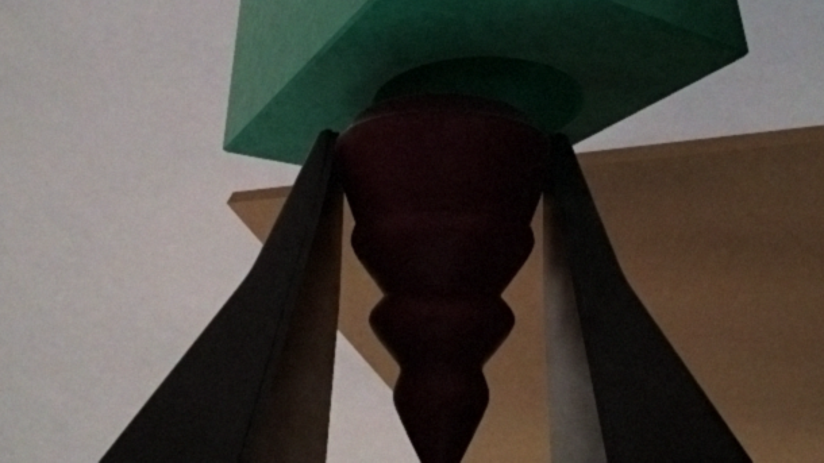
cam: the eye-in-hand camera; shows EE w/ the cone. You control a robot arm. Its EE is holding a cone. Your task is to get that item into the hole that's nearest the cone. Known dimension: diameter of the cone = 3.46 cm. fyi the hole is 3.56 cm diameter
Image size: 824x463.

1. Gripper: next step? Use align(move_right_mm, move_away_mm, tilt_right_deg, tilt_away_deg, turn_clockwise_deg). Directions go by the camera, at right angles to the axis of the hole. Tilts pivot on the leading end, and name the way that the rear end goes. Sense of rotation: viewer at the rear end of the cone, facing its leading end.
align(5.7, 4.0, 2, -4, 0)
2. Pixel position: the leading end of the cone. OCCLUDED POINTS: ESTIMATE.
[444, 120]
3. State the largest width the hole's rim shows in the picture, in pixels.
213 px
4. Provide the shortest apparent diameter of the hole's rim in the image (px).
91 px
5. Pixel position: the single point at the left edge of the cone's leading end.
[353, 120]
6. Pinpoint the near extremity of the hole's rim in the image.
[479, 56]
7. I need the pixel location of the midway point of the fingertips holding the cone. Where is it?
[448, 158]
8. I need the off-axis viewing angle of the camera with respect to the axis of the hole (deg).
65°
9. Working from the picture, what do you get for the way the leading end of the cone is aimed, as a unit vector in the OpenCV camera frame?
[0.00, -0.91, 0.40]
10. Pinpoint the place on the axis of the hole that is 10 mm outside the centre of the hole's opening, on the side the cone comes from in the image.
[480, 163]
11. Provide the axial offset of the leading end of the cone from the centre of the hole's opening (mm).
4 mm
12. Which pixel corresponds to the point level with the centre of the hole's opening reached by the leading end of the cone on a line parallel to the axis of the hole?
[443, 98]
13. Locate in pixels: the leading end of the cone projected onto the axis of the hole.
[479, 129]
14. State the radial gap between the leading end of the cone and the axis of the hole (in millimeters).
7 mm
